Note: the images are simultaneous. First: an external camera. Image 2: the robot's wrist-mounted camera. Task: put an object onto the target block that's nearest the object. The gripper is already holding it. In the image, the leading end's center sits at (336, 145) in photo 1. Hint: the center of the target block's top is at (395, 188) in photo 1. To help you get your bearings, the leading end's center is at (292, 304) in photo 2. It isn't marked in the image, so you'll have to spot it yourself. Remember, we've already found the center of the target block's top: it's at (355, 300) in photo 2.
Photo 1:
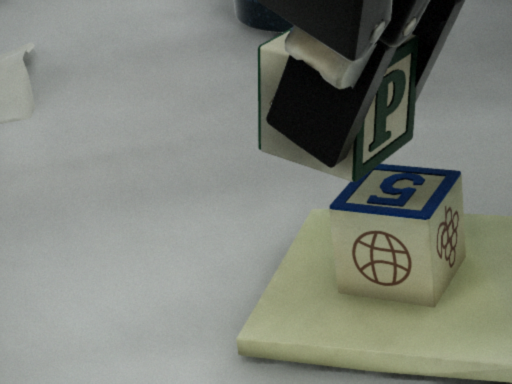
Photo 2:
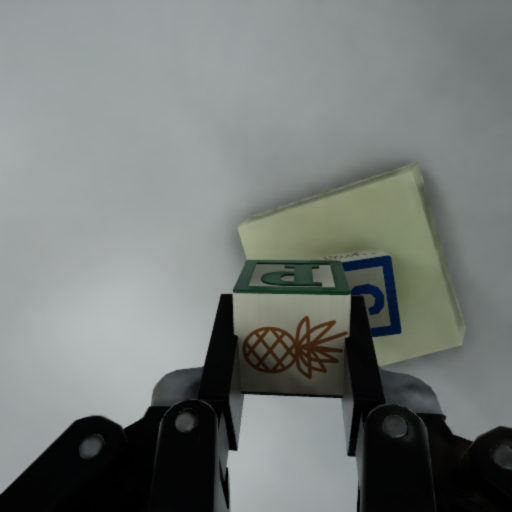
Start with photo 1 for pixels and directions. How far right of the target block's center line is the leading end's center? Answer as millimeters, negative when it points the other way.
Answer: -15.0

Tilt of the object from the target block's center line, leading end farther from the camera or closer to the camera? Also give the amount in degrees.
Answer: farther, 4 degrees

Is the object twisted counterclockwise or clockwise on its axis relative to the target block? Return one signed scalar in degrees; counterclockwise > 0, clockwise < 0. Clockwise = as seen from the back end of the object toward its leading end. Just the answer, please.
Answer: -10

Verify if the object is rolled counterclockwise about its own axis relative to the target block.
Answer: no

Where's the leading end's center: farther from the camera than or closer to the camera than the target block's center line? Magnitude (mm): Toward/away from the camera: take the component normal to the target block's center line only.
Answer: closer, 16.9 mm

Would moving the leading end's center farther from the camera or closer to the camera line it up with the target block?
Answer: farther

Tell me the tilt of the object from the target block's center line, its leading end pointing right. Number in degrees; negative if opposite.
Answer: -7

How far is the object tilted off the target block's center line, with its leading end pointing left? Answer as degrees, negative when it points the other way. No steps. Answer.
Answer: 7

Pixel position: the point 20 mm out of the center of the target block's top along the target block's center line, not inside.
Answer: (390, 123)

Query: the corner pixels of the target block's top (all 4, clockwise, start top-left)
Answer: (366, 162), (462, 170), (429, 217), (327, 206)

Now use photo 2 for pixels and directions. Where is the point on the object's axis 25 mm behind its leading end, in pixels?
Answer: (291, 337)

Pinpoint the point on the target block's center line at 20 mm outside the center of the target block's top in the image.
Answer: (362, 313)

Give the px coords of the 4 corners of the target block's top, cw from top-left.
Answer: (309, 267), (391, 254), (402, 333), (322, 344)

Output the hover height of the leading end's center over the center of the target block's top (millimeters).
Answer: 22.6 mm

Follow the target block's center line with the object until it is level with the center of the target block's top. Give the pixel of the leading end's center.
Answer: (294, 290)

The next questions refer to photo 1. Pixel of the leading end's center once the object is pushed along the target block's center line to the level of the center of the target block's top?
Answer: (344, 220)
